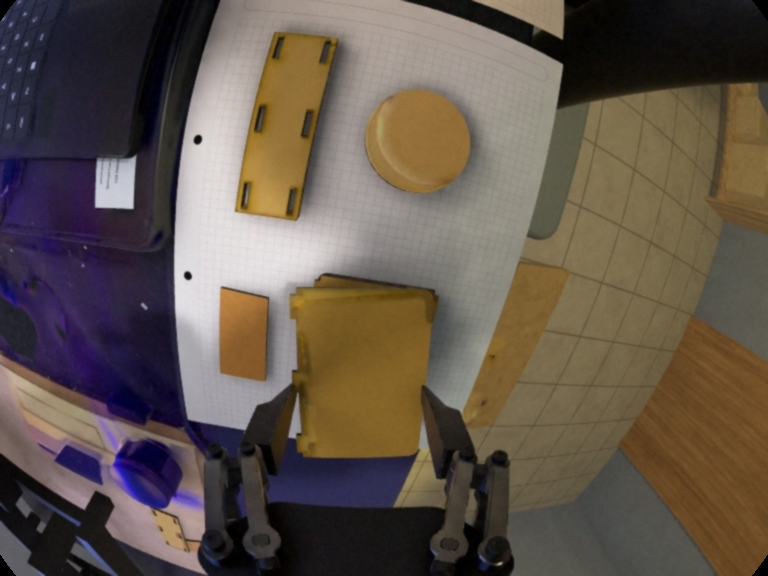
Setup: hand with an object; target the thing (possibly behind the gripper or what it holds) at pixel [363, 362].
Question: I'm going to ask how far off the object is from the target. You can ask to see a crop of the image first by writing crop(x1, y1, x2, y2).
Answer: crop(150, 110, 520, 480)
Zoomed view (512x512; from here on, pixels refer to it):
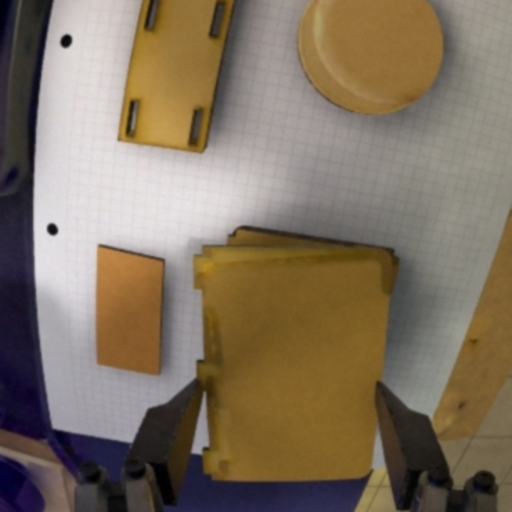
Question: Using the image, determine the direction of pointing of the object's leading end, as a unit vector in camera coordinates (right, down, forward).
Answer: [-0.10, -0.16, 0.98]
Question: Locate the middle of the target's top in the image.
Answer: [295, 349]
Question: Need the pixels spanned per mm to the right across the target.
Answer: 2.2
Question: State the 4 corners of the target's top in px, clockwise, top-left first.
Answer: [228, 226], [403, 255], [347, 438], [205, 423]
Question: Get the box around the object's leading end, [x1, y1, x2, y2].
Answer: [194, 241, 391, 475]
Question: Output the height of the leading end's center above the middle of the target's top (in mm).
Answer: 23.6
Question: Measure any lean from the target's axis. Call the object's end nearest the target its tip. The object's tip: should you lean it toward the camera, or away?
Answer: toward
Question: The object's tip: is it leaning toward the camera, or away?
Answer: away
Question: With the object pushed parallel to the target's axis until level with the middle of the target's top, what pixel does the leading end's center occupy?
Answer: [287, 344]
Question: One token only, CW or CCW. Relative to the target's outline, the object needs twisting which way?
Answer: CW
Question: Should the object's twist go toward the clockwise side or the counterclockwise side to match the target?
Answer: clockwise
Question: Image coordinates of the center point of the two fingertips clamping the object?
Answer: [289, 381]
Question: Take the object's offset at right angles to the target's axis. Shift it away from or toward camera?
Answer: Away
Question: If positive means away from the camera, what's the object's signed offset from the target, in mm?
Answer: -3.3 mm
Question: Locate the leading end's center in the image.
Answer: [289, 375]
